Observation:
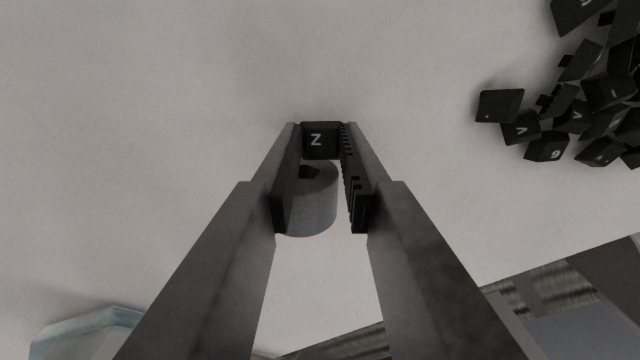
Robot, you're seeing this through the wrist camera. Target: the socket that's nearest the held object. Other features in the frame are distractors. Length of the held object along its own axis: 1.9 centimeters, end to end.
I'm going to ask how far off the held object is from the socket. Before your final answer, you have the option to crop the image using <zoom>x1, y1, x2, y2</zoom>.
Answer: <zoom>260, 90, 380, 210</zoom>
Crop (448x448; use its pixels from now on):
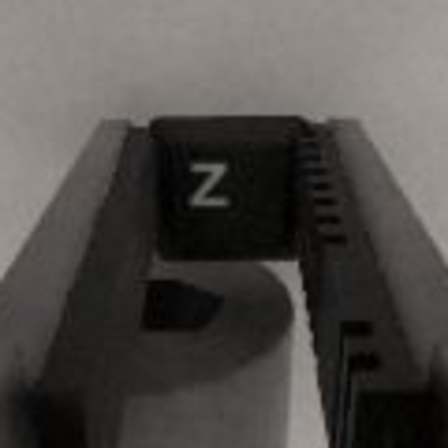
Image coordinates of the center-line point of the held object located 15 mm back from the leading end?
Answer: [229, 150]
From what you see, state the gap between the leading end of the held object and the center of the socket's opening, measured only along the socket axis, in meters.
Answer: 0.0030 m
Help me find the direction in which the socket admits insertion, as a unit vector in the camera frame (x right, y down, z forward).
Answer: [0.01, 0.84, 0.54]
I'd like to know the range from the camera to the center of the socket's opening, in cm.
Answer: 9.7 cm
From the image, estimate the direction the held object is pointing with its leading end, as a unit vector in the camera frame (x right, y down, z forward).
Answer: [0.01, 0.84, 0.54]
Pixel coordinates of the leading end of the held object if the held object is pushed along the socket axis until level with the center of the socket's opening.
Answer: [229, 287]
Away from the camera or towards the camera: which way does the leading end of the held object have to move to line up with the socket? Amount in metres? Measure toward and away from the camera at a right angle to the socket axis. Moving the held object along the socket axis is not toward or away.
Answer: towards, 0.0035 m
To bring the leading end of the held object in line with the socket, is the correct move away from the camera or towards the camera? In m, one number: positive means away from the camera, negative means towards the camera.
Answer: -0.0035
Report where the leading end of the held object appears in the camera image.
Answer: [229, 266]
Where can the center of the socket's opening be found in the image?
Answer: [148, 303]
